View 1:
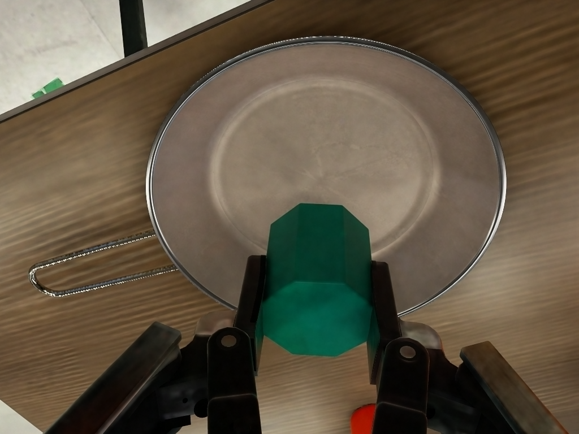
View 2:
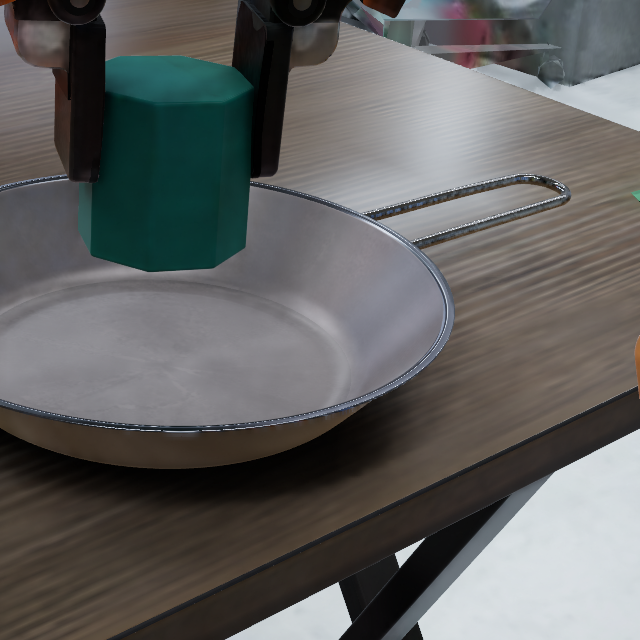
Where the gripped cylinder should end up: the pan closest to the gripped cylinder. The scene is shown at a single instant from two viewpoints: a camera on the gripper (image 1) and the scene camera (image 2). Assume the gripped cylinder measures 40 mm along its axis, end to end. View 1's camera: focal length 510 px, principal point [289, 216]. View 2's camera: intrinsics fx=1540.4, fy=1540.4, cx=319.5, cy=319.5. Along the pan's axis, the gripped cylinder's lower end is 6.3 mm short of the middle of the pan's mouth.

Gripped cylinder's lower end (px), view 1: [318, 241]
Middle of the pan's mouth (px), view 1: [322, 213]
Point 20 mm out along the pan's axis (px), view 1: [322, 247]
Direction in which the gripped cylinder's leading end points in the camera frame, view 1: [0.06, -0.63, 0.78]
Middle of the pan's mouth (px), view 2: [165, 280]
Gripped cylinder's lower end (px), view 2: [161, 240]
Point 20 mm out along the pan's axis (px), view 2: [168, 201]
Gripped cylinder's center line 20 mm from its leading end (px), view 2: [165, 160]
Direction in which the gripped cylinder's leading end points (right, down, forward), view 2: [-0.08, 0.90, 0.42]
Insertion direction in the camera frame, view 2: [-0.08, 0.89, 0.45]
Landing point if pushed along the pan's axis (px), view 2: [160, 264]
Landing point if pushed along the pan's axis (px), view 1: [318, 230]

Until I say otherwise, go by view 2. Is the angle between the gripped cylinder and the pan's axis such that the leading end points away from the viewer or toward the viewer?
Toward

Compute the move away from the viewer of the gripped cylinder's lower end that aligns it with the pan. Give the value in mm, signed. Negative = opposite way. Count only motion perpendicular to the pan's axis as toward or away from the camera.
-9

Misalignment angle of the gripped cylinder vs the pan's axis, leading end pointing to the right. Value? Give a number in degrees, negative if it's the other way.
0

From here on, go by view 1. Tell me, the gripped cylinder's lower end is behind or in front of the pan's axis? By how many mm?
9 mm behind

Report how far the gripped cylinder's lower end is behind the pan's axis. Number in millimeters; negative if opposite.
+9
